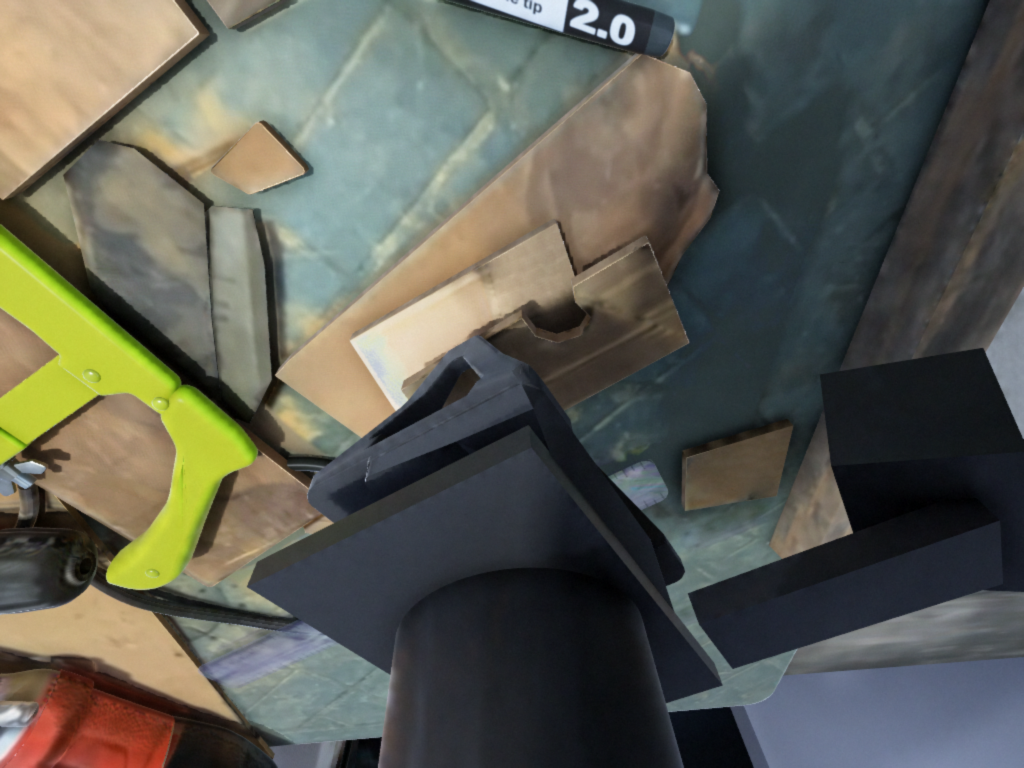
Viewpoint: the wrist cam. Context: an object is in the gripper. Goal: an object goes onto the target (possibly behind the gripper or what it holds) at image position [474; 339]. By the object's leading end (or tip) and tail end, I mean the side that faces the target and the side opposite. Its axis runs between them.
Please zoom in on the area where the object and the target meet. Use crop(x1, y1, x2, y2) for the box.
crop(240, 0, 840, 600)
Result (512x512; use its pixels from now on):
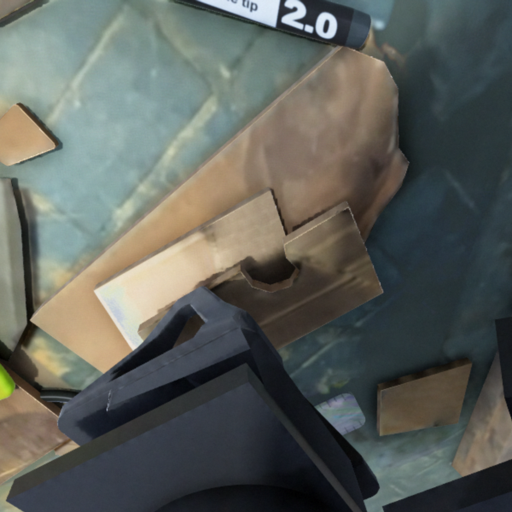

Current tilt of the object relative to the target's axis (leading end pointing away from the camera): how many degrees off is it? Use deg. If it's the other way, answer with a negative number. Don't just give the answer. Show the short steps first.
Leading end at (257,306)
10 mm back along its center line: (260,317)
If it were straight, that would be at (259,317)
The difference has a component of 0.1 px away from the camera
At about 1.9 px/mm, that's 0.1 / 1.9 = 0.1 mm
Its tail end leans asin(0.1 / 10) = 1° that way, so its leading end points toward the camera
Final answer: -1

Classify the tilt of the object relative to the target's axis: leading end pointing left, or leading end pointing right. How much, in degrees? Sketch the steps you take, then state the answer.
Leading end at (257,306)
10 mm back along its center line: (260,317)
If it were straight, that would be at (259,317)
The difference has a component of 0.6 px right
At about 2.26 px/mm, that's 0.6 / 2.26 = 0.3 mm
Its tail end leans asin(0.3 / 10) = 2° that way, so its leading end points left
Final answer: left, 2 degrees

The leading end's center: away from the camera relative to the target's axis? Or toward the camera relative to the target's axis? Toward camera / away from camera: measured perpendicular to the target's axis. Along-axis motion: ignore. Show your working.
Leading end at (257,306), target at (200,289)
Gap along the axis ≈ 17.2 mm
Pushed straight on, it lands at (253,288)
Its miss has a component of 4.8 px away from the camera
Scale that way ≈ 1.79 px/mm
Offset = 4.8 / 1.79 = 2.7 mm
Final answer: away

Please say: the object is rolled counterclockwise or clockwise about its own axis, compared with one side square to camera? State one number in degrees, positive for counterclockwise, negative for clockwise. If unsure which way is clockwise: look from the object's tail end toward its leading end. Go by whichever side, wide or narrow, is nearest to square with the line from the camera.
17

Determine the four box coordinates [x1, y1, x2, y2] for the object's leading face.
[131, 199, 383, 389]

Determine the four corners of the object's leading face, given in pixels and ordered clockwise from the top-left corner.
(131,328), (344,199), (383,283), (189,389)

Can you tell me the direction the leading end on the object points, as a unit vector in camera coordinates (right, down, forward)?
[-0.09, -0.55, 0.83]
